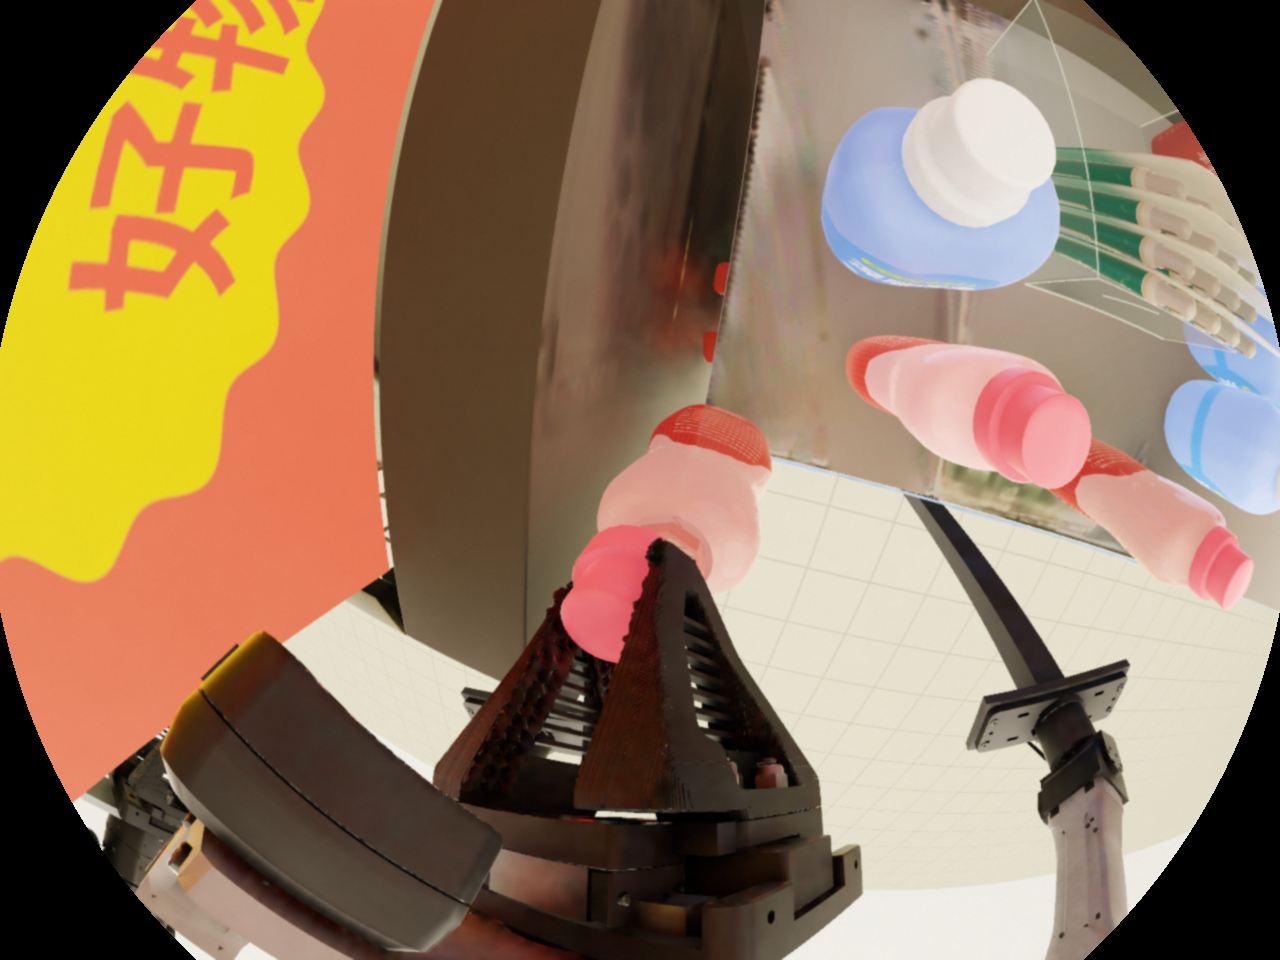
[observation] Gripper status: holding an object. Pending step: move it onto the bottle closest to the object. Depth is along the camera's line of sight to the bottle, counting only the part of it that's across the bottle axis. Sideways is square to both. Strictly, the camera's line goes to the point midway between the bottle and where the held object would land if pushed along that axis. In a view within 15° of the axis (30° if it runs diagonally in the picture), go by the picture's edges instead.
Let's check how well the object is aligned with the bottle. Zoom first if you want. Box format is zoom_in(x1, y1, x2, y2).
zoom_in(530, 440, 760, 670)
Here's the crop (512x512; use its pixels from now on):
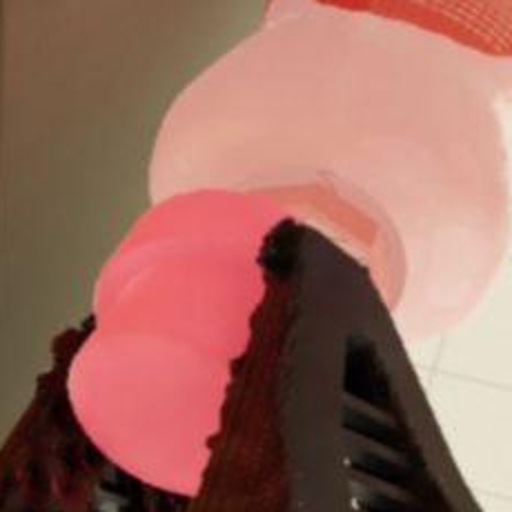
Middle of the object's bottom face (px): (236, 299)
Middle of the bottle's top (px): (289, 287)
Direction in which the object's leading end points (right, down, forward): [0.32, -0.40, 0.86]
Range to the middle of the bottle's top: 15.9 cm
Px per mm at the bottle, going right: 6.3
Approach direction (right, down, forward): [0.27, -0.33, 0.90]
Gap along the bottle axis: 14.5 mm
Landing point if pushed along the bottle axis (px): (262, 252)
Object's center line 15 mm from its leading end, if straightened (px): (204, 357)
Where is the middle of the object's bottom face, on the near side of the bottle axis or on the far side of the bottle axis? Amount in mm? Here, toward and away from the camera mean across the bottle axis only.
3.7 mm to the near side
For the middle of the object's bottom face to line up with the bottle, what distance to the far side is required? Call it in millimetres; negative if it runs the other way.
+3.7
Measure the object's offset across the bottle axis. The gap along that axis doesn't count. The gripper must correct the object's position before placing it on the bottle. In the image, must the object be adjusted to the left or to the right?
To the right
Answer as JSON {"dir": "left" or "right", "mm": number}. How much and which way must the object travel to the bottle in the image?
{"dir": "right", "mm": 6.2}
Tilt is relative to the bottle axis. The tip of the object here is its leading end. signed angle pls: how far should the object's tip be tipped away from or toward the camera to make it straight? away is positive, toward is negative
+5°
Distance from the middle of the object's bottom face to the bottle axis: 7.3 mm
